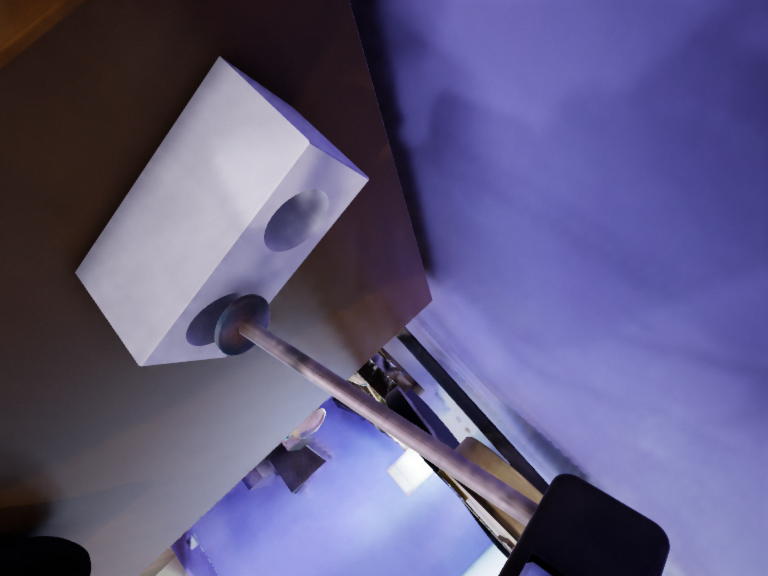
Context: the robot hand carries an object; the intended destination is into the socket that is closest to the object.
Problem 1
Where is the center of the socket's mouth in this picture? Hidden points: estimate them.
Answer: x=220, y=319
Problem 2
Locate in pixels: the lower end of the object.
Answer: x=241, y=323
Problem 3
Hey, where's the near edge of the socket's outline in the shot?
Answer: x=208, y=304
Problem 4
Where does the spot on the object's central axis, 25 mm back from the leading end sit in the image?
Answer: x=304, y=365
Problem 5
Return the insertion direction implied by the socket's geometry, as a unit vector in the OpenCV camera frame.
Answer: [-0.66, -0.68, 0.32]
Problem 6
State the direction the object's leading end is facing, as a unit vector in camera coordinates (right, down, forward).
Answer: [-0.80, -0.41, 0.45]
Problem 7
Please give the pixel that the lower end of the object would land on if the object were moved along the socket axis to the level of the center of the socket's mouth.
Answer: x=232, y=312
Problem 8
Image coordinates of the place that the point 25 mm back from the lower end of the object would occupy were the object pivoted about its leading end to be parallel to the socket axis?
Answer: x=294, y=388
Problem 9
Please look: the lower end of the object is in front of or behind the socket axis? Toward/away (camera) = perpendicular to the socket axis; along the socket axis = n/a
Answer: Behind
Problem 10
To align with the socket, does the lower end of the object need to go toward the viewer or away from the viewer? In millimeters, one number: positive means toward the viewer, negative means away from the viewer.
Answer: 1.0
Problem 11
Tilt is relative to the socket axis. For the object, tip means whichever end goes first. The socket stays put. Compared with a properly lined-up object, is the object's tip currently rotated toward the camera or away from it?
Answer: The tip is rotated 14° away from the camera.
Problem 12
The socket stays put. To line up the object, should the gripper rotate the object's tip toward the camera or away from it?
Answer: Rotate the tip 14° toward the camera.
